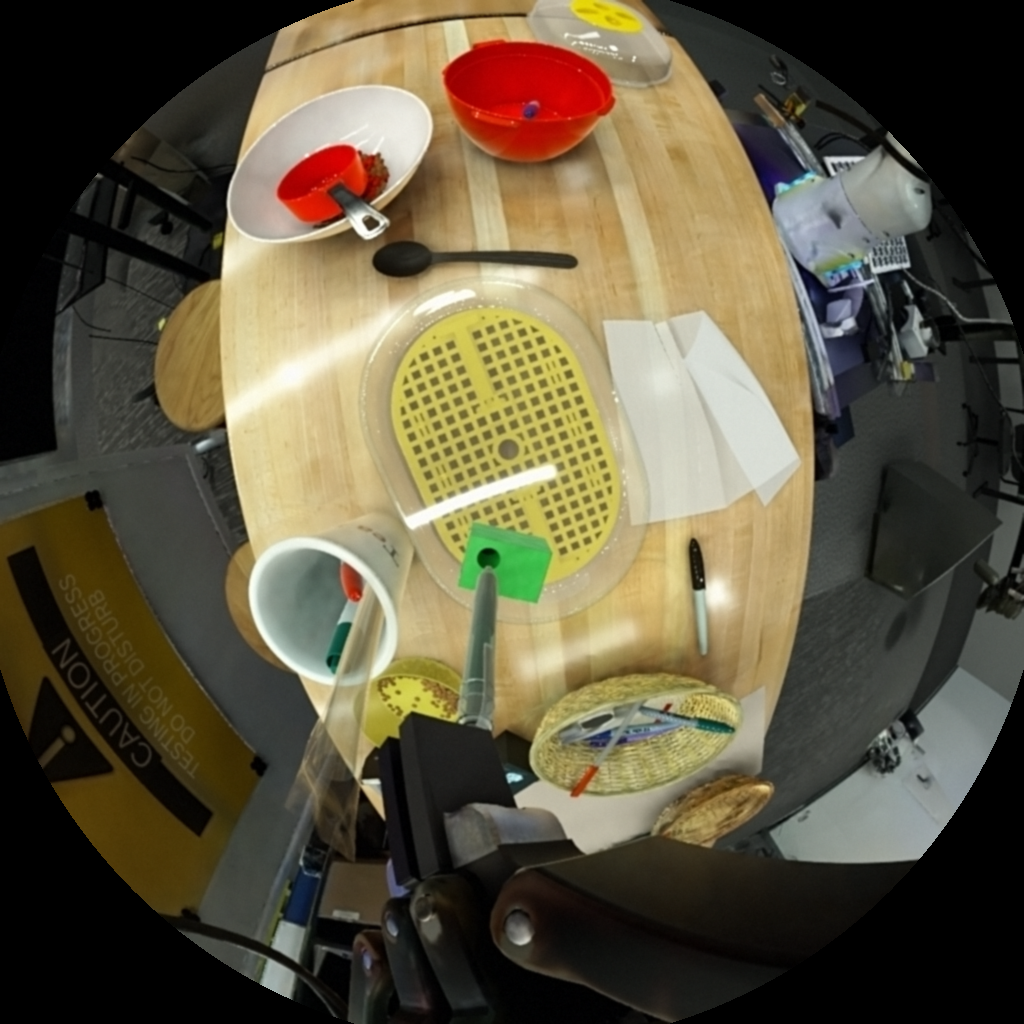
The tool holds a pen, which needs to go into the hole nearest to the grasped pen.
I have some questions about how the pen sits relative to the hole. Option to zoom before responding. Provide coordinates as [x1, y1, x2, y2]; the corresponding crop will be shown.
[440, 500, 540, 600]
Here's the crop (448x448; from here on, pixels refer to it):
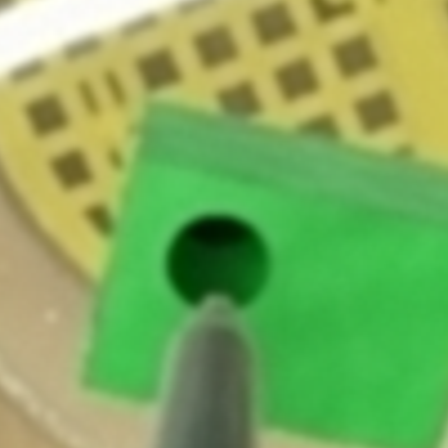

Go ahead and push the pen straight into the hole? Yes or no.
No. Move the pen 4.5 mm to the near side. Then push it straight in.
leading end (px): (218, 304)
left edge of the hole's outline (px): (164, 263)
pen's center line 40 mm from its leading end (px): (205, 445)
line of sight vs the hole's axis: 20°
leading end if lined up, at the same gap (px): (217, 270)
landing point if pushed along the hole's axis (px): (218, 297)
